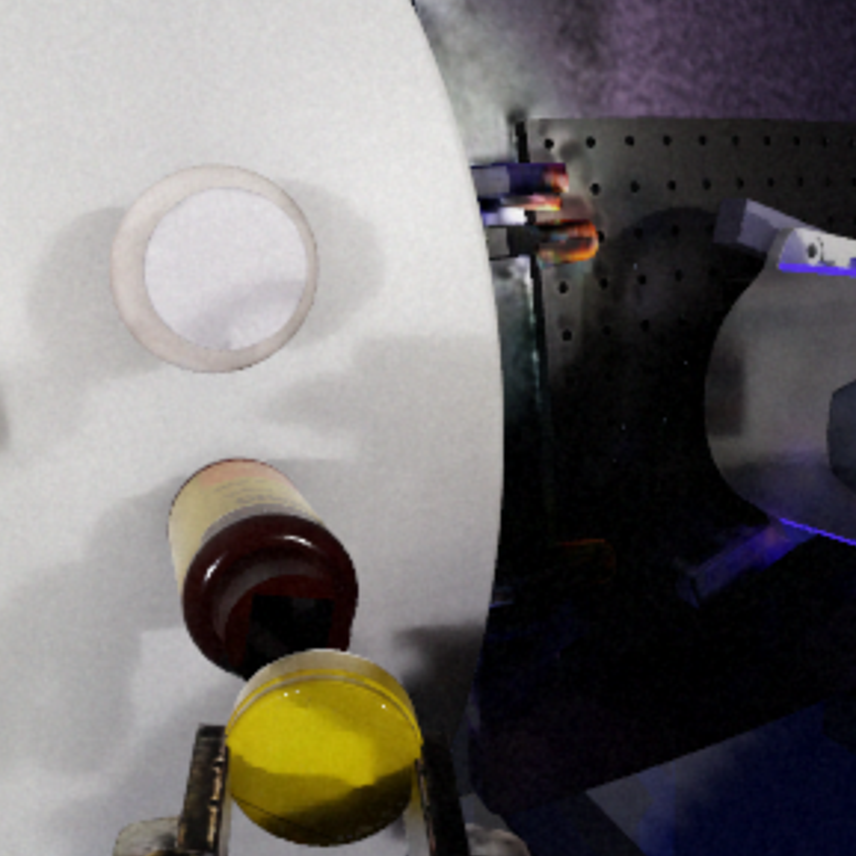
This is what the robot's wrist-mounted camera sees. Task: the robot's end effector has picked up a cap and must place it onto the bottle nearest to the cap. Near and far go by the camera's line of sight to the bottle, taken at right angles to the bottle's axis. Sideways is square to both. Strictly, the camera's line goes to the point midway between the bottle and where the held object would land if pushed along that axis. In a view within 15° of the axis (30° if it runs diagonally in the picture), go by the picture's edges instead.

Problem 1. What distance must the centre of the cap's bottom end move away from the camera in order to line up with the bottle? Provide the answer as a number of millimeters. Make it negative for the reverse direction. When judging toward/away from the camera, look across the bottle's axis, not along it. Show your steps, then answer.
Leading end at (323, 734), bottle at (288, 635)
Gap along the axis ≈ 41.3 mm
Pushed straight on, it lands at (287, 655)
Its miss has a component of 17.7 px away from the camera
Scale that way ≈ 3.54 px/mm
Offset = 17.7 / 3.54 = 5.0 mm
So: -5.0
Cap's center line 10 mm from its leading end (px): (322, 758)
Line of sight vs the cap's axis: 30 deg
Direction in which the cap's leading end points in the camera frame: [0.03, -0.23, 0.97]
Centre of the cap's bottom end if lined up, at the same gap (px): (324, 711)
